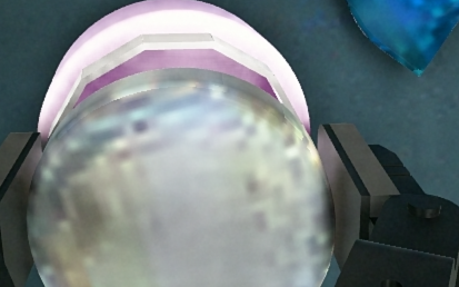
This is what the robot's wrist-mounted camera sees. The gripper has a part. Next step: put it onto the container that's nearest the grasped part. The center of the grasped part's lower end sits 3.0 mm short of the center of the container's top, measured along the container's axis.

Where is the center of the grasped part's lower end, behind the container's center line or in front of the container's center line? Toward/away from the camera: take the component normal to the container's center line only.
behind
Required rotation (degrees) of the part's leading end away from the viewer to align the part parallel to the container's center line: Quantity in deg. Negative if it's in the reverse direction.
1
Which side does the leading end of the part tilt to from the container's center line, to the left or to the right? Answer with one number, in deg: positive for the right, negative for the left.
6
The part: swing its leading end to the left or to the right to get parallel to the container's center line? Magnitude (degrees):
6° left
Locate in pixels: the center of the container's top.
[179, 167]
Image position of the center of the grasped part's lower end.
[181, 207]
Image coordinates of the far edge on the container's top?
[203, 280]
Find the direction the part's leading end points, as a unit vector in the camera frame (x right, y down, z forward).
[0.00, -0.29, 0.96]
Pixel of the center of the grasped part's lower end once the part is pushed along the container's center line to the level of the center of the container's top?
[179, 201]
